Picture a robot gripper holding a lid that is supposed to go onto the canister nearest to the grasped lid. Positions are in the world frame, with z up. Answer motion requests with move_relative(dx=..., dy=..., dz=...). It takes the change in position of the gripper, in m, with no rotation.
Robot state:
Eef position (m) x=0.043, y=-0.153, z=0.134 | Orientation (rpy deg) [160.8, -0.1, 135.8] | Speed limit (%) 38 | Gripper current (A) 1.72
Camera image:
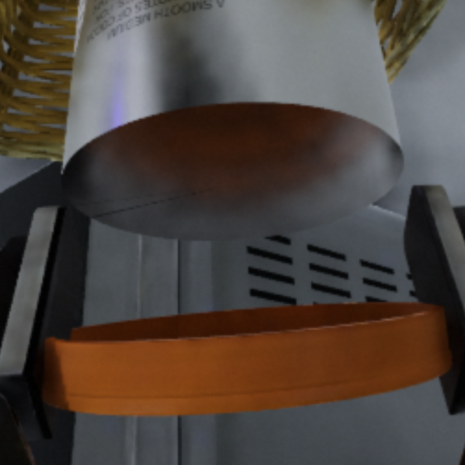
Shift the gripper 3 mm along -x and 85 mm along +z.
move_relative(dx=-0.003, dy=0.000, dz=0.085)
